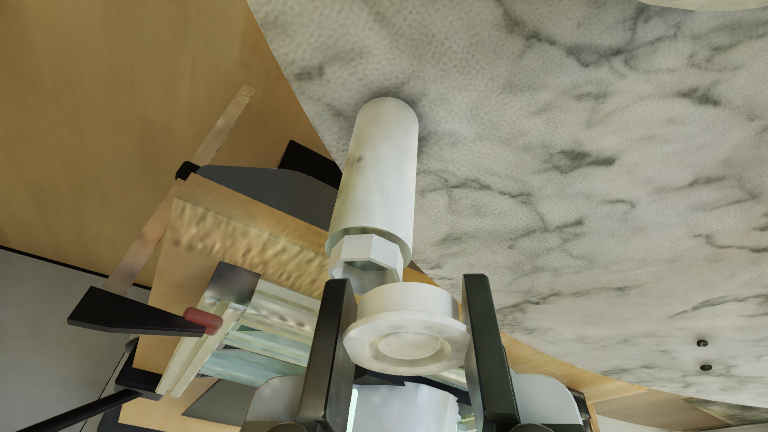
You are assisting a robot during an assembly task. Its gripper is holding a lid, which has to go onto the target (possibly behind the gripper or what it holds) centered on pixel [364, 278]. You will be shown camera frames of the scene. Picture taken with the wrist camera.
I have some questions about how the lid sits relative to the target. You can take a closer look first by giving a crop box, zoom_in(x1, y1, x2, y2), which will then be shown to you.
zoom_in(240, 160, 500, 420)
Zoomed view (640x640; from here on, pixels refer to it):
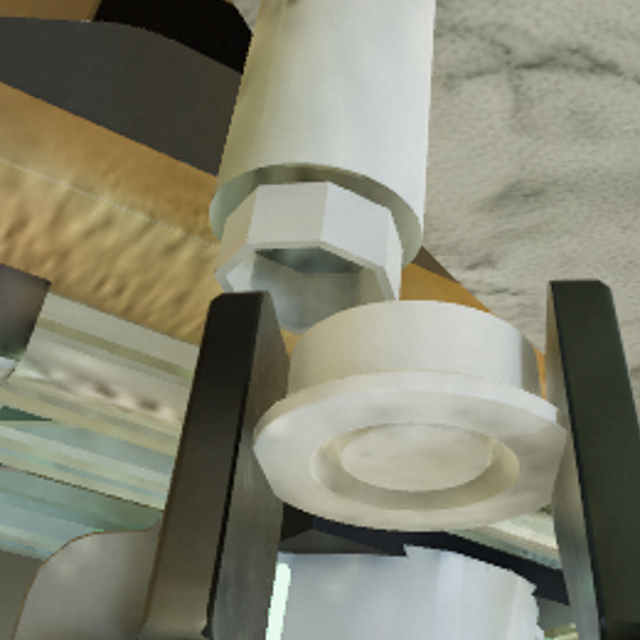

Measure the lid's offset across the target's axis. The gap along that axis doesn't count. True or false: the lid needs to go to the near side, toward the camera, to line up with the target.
False

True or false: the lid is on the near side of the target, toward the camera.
True

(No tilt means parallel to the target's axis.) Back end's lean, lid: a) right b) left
a

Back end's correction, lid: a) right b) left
b

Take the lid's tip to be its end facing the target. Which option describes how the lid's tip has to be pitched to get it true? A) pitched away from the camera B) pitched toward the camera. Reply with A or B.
B

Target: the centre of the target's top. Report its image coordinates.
x=306, y=290

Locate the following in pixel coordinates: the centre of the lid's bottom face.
x=412, y=367

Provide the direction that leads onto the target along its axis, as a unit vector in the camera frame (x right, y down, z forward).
[0.09, -0.75, 0.65]

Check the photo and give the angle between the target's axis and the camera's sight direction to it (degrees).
60 degrees

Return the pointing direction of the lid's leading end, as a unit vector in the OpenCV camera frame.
[0.03, -0.72, 0.69]

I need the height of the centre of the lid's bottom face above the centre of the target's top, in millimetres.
9.3 mm

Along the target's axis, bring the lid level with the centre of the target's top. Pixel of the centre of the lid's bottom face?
x=416, y=297

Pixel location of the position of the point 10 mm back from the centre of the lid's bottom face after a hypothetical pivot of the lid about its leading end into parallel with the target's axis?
x=408, y=452
